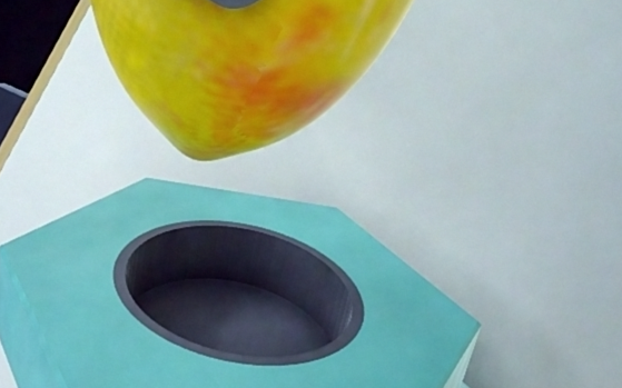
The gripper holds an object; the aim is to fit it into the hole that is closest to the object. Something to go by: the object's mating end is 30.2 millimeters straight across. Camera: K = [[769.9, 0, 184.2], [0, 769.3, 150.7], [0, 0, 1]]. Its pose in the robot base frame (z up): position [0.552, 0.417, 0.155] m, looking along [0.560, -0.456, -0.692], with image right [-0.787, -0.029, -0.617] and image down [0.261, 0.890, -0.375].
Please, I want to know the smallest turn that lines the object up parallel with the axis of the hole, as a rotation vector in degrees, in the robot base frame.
[-2, 4, 3]
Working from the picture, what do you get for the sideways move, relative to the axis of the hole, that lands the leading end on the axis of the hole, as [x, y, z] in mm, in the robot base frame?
[-11.2, 10.1, 0.2]
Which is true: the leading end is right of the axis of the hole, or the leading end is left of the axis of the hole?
Left
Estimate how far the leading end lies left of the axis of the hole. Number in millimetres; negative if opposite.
10
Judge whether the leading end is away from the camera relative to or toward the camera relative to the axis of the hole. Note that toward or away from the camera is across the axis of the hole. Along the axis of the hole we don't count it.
Away
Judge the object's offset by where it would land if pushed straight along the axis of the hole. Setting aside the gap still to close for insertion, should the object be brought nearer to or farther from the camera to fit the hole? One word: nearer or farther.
nearer
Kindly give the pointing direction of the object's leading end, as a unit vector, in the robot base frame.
[0.63, 0.62, -0.46]
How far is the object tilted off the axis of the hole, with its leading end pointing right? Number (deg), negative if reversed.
-5.6
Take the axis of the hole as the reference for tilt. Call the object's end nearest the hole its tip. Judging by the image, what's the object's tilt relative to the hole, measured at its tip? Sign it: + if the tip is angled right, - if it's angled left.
-5.6°
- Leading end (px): x=196, y=158
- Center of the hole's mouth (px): x=238, y=282
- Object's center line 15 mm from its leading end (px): x=219, y=72
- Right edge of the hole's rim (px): x=352, y=302
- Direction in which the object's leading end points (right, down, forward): [-0.23, 0.89, 0.39]
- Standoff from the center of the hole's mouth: 15 mm
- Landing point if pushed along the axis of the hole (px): x=184, y=236
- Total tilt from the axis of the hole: 5.6°
